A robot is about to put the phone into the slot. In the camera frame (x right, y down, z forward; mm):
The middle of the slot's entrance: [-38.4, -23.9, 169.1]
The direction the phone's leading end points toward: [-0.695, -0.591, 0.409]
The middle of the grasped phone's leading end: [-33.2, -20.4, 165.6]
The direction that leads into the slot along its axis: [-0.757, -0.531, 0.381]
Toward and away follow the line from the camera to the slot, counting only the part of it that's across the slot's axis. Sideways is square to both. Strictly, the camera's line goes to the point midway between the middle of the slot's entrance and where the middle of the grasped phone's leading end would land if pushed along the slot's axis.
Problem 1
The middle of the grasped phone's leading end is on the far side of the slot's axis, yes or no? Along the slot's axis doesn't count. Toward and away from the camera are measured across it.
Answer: No
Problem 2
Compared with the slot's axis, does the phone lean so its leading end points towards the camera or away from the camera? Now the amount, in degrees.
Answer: 1.8° away
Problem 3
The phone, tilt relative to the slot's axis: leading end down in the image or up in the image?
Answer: Up
